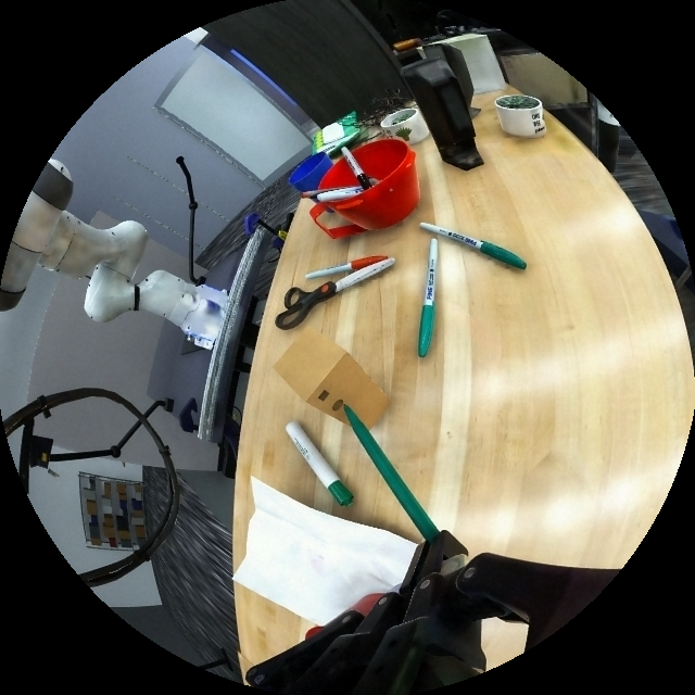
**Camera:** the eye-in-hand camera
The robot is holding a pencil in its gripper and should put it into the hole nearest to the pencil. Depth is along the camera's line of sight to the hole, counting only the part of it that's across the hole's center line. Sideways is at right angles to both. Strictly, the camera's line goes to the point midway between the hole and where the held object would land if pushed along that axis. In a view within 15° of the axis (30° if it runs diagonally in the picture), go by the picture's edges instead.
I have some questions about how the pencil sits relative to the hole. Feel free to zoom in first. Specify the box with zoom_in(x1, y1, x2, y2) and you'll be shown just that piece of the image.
zoom_in(290, 350, 400, 460)
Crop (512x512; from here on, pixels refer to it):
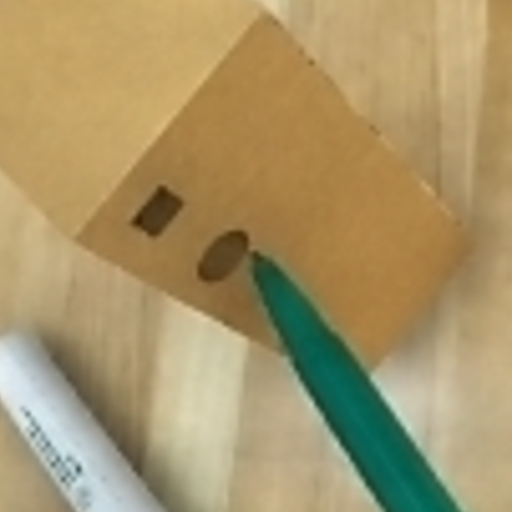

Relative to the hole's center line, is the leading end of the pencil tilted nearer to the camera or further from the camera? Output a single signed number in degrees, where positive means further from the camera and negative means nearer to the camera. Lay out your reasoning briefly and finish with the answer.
If it were straight, the pencil would be seen about 58° from end-on
It's seen about 52° from end-on
Its rear end leans 58 - 52 = 6° nearer to the camera, so its leading end points further from the camera
Answer: 6

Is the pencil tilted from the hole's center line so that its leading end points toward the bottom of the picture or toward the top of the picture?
Up
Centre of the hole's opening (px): x=223, y=256
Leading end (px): x=252, y=250
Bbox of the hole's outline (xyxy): [198, 229, 249, 283]
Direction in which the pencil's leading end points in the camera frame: [-0.43, -0.51, 0.74]
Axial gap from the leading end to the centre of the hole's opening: 2.8 mm
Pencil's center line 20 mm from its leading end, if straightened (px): x=342, y=326
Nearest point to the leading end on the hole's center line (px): x=235, y=266
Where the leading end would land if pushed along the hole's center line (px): x=240, y=241
